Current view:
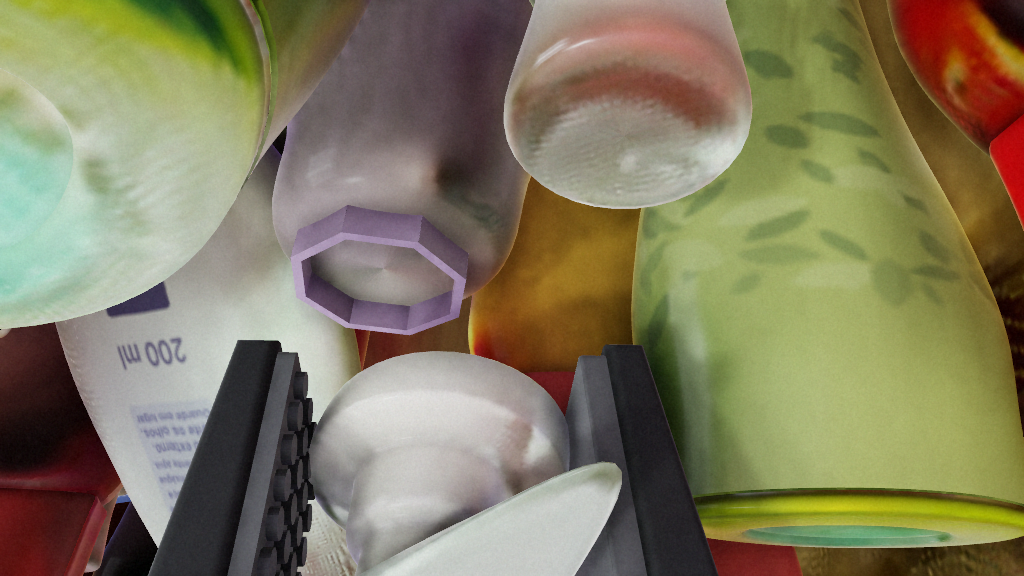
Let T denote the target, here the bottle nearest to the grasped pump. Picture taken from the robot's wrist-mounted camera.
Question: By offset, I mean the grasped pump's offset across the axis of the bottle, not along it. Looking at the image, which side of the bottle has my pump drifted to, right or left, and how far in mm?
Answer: Right, 12.0 mm

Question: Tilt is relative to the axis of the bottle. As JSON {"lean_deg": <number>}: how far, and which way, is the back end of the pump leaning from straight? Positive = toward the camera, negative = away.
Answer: {"lean_deg": 20}

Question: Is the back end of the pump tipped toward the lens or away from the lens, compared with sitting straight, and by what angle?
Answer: Toward the lens, 20°

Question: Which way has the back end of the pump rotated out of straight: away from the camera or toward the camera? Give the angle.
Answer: Toward the camera, 20°

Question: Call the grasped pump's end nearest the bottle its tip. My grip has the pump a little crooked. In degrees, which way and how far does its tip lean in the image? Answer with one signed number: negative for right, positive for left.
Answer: -2°

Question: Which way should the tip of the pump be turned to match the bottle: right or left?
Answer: Left

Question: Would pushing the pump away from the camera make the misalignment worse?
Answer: No

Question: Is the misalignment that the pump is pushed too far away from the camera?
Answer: No

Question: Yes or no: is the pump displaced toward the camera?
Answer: Yes
